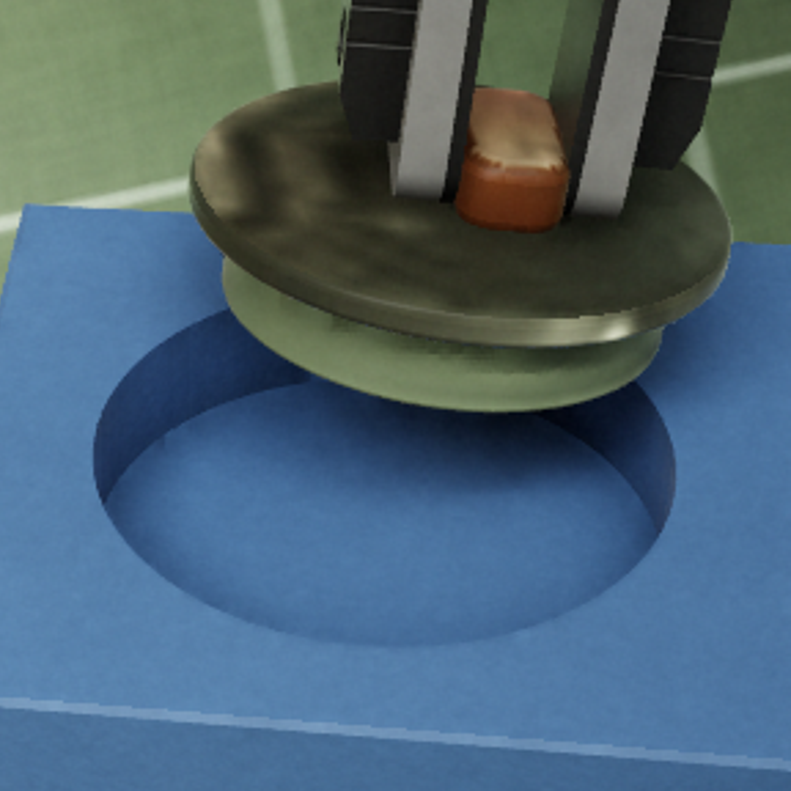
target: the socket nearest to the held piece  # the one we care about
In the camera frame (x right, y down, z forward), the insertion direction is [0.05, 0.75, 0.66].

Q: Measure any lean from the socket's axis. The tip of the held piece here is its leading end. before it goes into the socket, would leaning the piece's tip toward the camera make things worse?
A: yes
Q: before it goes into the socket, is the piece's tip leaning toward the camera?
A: yes
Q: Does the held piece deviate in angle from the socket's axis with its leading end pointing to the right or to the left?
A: Left
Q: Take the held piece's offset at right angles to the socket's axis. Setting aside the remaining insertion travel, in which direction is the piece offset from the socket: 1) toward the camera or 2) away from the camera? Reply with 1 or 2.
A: 2
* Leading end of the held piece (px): [439, 303]
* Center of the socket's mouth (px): [381, 453]
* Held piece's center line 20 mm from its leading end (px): [469, 140]
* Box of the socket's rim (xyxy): [93, 286, 676, 646]
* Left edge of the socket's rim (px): [94, 436]
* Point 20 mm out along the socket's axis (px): [390, 304]
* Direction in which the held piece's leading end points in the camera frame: [-0.07, 0.83, 0.55]
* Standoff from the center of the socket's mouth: 0.73 cm
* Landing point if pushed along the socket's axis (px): [435, 355]
